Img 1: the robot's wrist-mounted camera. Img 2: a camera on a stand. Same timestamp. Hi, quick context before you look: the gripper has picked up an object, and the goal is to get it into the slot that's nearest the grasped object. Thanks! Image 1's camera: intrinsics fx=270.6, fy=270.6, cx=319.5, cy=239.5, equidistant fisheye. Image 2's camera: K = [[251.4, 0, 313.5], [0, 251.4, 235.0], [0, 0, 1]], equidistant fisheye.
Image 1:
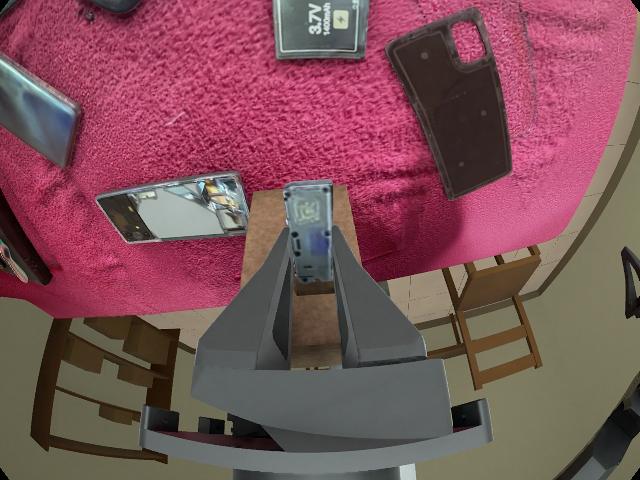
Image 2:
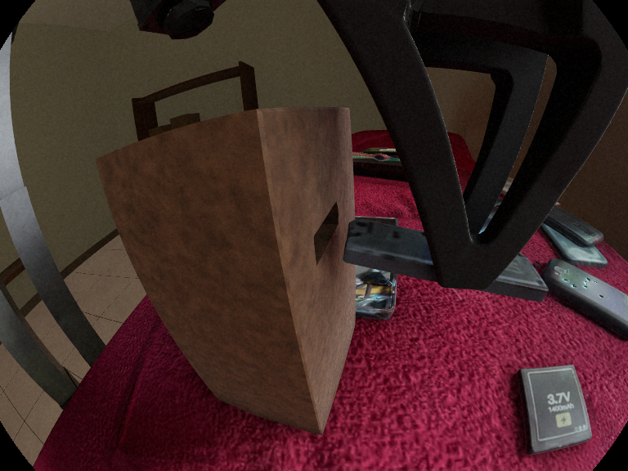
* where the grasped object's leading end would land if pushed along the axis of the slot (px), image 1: (315, 284)
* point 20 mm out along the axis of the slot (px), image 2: (395, 232)

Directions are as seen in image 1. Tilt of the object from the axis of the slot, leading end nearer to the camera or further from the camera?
nearer
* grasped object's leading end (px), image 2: (345, 236)
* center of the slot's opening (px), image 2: (328, 228)
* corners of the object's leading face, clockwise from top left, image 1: (299, 278), (330, 277), (330, 283), (299, 284)
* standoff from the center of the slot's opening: 4.9 mm
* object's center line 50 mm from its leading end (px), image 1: (308, 212)

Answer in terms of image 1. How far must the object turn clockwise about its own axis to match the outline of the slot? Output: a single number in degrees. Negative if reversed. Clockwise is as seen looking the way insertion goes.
-2

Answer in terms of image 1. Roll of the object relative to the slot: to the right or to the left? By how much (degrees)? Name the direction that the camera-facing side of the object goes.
left, 2°

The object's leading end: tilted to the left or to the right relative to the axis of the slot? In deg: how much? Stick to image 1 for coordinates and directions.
0°
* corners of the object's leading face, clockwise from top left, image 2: (351, 217), (349, 230), (337, 258), (339, 243)
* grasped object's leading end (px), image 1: (314, 280)
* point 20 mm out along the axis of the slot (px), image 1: (314, 270)
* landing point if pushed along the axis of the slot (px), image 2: (329, 235)
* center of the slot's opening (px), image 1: (316, 288)

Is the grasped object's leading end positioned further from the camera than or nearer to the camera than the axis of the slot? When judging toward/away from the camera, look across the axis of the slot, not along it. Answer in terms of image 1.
further

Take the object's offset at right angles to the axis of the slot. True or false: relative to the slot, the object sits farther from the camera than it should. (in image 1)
True
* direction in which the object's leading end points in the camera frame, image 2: [-0.95, -0.19, 0.23]

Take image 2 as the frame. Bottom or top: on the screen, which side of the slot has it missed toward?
bottom

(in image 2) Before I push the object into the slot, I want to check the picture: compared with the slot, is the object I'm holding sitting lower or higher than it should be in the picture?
lower
